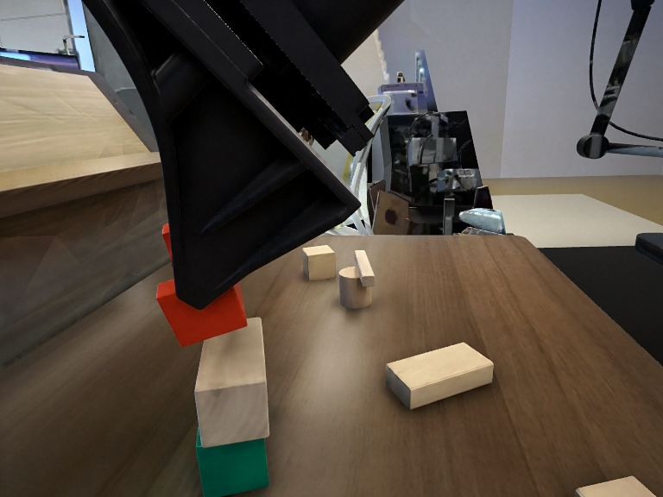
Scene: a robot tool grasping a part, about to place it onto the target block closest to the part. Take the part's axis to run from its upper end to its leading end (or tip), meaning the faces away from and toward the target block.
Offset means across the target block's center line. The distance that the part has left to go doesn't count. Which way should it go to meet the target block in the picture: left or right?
Right

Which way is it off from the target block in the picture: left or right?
Left

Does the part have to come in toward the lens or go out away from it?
in

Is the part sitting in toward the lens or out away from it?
out

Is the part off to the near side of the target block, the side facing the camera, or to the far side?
far

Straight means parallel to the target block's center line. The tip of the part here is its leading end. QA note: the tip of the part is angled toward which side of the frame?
Right

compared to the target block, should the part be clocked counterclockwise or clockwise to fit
clockwise

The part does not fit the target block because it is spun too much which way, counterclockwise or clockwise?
counterclockwise

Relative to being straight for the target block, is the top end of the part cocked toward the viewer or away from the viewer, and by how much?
Toward the viewer, 16°

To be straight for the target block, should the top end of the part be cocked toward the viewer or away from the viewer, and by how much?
Away from the viewer, 16°
